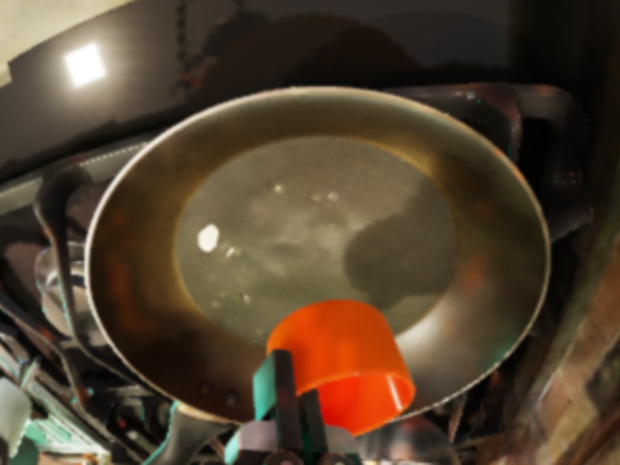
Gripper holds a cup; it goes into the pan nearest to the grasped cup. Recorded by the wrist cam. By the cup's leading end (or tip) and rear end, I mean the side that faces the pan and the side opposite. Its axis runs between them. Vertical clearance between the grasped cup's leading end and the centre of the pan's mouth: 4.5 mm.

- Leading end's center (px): (326, 336)
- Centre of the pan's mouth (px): (318, 329)
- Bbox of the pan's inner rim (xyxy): [89, 96, 543, 429]
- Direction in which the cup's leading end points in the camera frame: [-0.24, -0.72, 0.65]
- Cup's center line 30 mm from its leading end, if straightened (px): (331, 399)
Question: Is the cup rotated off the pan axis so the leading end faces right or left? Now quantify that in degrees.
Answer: Left, 9°
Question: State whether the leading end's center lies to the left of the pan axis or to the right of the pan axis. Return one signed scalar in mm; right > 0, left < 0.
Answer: 3
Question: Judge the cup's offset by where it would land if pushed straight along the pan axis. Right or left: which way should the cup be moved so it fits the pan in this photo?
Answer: left
